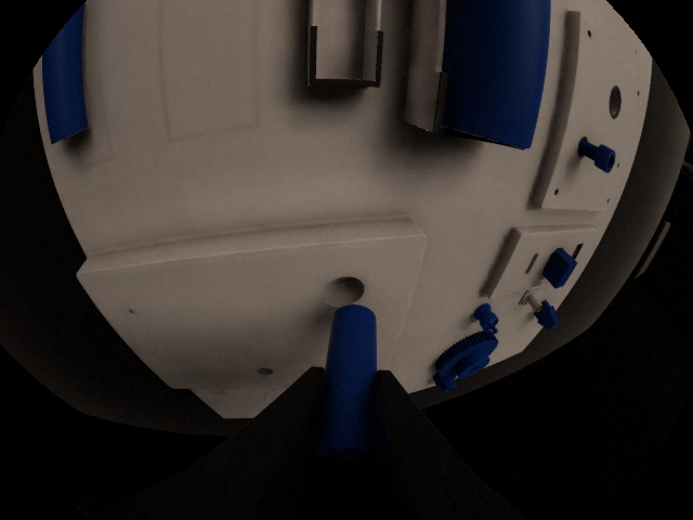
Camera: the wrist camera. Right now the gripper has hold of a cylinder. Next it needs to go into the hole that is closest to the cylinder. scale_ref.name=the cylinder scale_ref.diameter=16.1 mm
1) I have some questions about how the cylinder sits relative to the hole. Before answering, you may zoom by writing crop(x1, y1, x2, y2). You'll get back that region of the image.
crop(290, 240, 530, 480)
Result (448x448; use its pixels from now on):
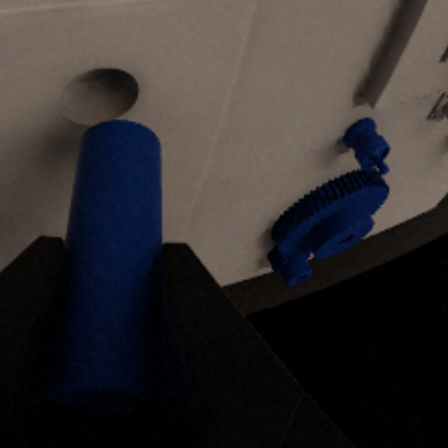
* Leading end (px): x=120, y=147
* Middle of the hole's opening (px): x=99, y=98
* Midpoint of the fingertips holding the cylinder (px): x=122, y=252
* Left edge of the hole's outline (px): x=61, y=109
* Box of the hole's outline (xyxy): [60, 69, 138, 124]
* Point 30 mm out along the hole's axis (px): x=134, y=221
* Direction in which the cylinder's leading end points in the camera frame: [0.07, -0.56, 0.82]
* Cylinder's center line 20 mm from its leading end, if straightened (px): x=146, y=234
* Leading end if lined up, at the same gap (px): x=112, y=142
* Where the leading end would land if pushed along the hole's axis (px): x=107, y=103
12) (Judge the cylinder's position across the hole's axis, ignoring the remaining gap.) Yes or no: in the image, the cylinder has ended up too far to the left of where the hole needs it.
No
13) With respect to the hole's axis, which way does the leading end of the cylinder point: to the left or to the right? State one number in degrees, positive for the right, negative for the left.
15
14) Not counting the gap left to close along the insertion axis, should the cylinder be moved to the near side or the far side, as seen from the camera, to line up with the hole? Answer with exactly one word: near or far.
near
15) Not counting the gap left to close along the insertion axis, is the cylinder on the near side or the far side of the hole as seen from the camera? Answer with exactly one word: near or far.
far
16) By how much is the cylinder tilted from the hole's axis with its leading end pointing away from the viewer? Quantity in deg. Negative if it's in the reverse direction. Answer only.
8
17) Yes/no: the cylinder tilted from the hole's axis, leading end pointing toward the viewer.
No
